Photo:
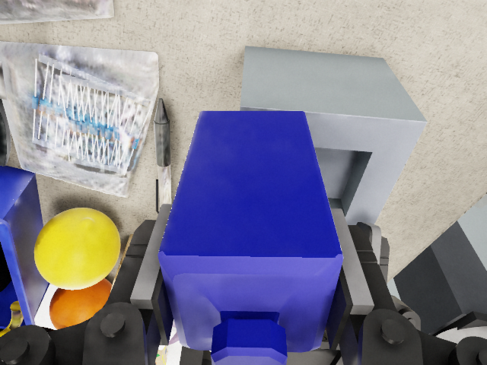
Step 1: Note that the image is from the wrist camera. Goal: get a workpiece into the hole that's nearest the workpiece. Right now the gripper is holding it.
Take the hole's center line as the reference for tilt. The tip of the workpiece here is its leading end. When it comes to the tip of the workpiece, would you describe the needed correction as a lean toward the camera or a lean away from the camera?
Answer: Toward
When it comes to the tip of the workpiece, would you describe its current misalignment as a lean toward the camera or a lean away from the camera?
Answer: Away
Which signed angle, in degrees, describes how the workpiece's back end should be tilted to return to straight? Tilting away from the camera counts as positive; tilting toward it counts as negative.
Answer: +4°
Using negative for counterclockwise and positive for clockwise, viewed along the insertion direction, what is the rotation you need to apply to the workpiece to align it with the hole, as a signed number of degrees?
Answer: +5°
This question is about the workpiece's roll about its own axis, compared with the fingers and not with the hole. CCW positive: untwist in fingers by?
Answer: -2°
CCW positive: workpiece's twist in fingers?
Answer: +2°
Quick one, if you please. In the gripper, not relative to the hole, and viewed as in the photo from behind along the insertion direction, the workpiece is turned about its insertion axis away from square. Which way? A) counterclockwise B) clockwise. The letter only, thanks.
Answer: A
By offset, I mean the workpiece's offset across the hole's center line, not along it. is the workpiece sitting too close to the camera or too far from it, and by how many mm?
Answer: too close to the camera, 36.8 mm
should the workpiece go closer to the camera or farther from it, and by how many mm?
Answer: farther from the camera, 36.8 mm
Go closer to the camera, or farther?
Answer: Farther.
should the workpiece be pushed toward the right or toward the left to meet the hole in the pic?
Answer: toward the right
